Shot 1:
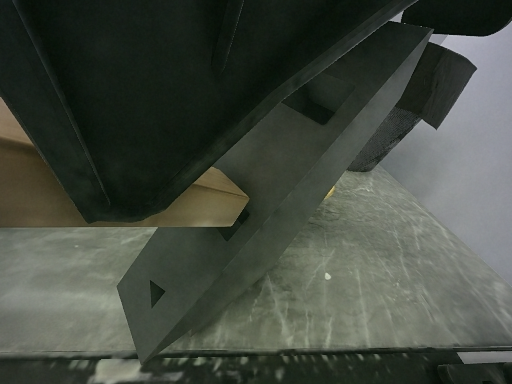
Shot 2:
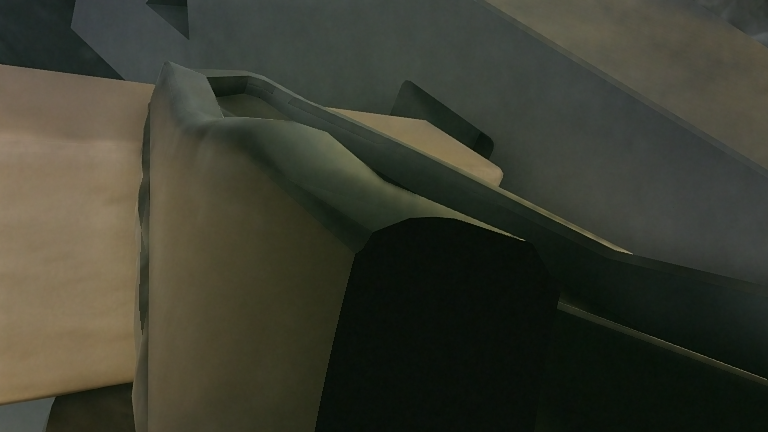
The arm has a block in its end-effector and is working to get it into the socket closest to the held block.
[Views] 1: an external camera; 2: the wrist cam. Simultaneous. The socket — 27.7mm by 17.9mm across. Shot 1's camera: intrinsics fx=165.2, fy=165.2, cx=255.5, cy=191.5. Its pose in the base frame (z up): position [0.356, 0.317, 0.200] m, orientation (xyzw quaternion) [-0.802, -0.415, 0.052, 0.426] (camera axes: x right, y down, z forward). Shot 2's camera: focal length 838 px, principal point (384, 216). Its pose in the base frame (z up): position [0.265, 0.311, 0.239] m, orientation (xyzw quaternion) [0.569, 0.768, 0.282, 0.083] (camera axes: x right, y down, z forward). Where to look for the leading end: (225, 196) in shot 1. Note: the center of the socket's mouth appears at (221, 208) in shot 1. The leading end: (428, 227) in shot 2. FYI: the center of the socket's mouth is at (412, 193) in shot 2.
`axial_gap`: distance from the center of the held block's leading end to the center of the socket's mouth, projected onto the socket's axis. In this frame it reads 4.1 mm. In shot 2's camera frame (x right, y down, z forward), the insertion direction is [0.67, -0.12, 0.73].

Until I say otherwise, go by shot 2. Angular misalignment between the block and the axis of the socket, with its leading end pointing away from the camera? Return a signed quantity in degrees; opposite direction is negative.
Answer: +1.5
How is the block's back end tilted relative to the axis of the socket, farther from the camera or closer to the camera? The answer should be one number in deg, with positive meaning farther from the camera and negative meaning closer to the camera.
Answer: -1.5
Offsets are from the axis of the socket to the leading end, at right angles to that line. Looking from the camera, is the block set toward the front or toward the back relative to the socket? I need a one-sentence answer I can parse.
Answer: It is set toward the front.
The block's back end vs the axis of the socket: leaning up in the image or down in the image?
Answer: up
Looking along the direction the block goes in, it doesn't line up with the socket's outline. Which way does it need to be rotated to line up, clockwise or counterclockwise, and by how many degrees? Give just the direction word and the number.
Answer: clockwise 4.4
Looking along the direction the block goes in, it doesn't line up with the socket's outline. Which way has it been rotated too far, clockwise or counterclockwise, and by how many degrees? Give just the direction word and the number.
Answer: counterclockwise 4.4
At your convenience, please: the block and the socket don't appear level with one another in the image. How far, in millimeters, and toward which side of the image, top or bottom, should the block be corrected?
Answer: Toward the top, 5.0 mm
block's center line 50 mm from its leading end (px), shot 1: (63, 162)
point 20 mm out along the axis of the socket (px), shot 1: (189, 205)
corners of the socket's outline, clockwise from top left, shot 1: (217, 177), (250, 214), (227, 242), (198, 203)
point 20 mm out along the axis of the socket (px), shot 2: (309, 209)
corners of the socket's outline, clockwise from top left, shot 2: (404, 76), (496, 142), (418, 306), (341, 235)
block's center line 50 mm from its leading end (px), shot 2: (83, 233)
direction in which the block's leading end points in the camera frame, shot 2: [0.67, 0.00, 0.74]
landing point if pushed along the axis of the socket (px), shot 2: (446, 223)
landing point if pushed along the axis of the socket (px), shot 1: (230, 197)
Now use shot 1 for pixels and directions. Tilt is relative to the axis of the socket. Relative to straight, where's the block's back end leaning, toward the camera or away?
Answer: It's leaning away from the camera.
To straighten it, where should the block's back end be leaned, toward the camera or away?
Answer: It should be leaned toward the camera.
